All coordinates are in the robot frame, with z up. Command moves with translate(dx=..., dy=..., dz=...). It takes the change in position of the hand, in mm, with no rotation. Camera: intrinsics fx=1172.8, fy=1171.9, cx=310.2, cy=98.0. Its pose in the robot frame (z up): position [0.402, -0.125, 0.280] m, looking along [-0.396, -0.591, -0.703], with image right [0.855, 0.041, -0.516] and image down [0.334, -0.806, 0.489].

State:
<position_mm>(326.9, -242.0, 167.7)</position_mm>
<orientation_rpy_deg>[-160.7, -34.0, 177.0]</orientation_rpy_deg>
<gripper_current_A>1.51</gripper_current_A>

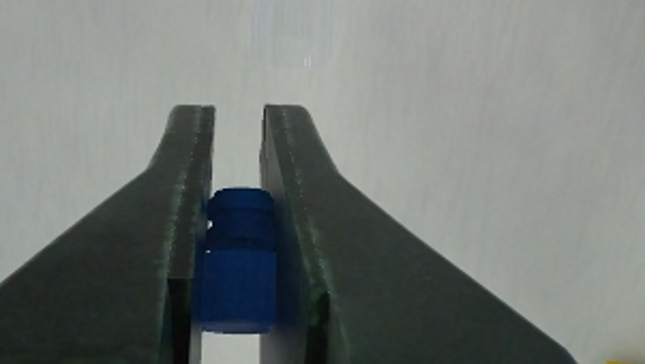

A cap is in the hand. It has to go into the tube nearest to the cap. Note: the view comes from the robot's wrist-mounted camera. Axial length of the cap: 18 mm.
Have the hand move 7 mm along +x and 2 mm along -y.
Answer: translate(dx=7.0, dy=-2.0, dz=0.0)
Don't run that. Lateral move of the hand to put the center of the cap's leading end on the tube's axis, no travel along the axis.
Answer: translate(dx=5.8, dy=2.4, dz=-1.7)
